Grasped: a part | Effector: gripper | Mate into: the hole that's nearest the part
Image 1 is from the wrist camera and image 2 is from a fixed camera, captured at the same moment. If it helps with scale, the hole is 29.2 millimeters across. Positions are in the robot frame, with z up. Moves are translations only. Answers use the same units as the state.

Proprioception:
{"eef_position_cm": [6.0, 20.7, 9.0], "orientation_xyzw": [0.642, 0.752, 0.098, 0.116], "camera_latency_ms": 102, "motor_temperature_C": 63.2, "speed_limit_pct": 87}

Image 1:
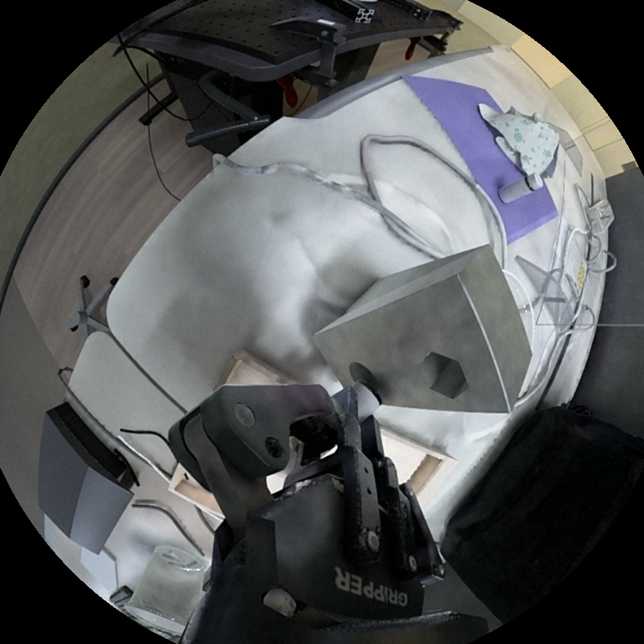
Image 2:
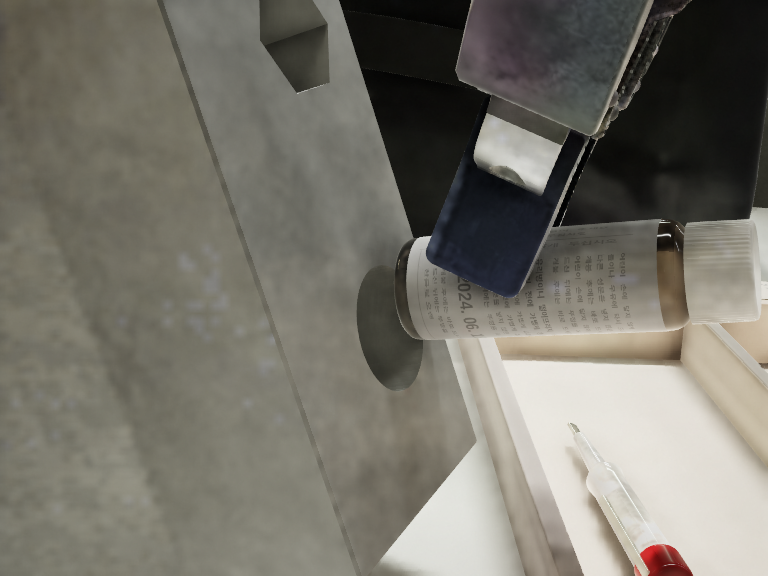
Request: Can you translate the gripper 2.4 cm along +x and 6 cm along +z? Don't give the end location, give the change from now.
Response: [2.4, 0.0, 6.0]
